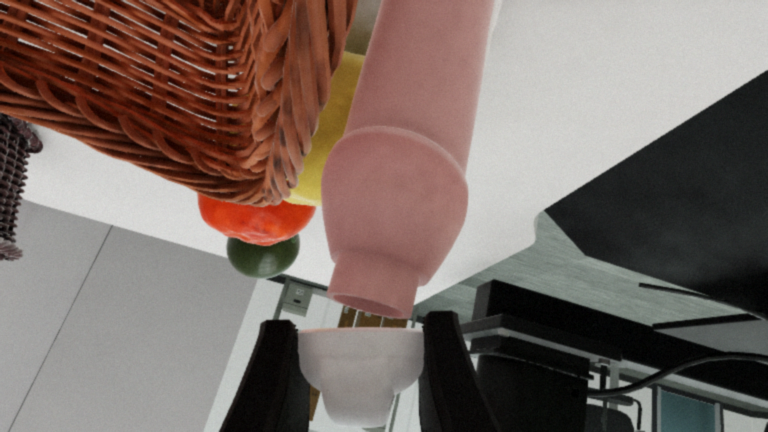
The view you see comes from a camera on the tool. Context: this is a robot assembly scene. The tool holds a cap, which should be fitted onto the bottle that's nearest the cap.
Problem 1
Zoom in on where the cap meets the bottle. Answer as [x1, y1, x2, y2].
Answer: [250, 202, 480, 432]
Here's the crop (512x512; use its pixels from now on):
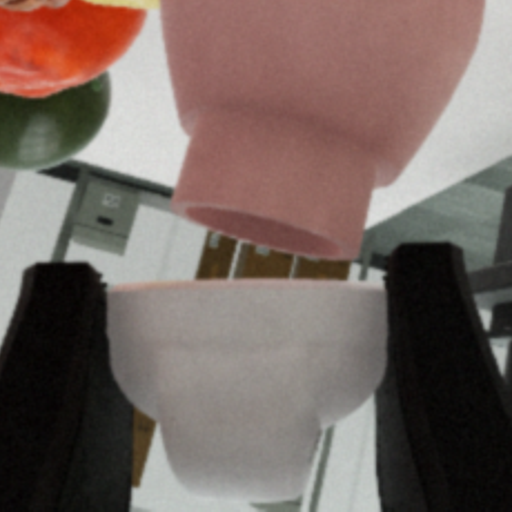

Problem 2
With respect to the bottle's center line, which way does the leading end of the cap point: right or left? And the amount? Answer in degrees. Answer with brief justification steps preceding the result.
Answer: Leading end at x=250, y=284
10 mm back along its center line: x=250, y=391
If it were straight, that would be at x=224, y=388
The difference has a component of 25.8 px right
At about 10.37 px/mm, that's 25.8 / 10.37 = 2.5 mm
Its tail end leans asin(2.5 / 10) = 14° that way, so its leading end points left
Answer: 14° left

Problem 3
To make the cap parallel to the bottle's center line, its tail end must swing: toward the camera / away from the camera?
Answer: toward

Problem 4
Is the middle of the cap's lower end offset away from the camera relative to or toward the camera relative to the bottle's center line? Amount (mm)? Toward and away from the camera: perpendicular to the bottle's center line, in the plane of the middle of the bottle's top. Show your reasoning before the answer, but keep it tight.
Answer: Leading end at x=250, y=284, bottle at x=263, y=232
Gap along the axis ≈ 4.7 mm
Pushed straight on, it lands at x=262, y=239
Its miss has a component of 6.6 px away from the camera
Scale that way ≈ 1.61 px/mm
Offset = 6.6 / 1.61 = 4.1 mm
Answer: 4.1 mm away

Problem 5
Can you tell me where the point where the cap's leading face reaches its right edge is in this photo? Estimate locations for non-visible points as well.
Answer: x=391, y=284

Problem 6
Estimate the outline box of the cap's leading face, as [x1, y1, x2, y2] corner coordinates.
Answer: [107, 278, 392, 289]

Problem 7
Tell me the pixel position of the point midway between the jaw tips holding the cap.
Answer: x=249, y=306

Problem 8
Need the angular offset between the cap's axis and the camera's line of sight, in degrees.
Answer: 88

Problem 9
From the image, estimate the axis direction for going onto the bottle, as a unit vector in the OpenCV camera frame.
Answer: [0.24, -0.90, 0.36]

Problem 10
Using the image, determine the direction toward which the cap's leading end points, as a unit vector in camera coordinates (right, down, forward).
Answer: [-0.01, -0.96, 0.29]

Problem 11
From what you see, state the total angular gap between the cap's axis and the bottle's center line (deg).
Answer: 15
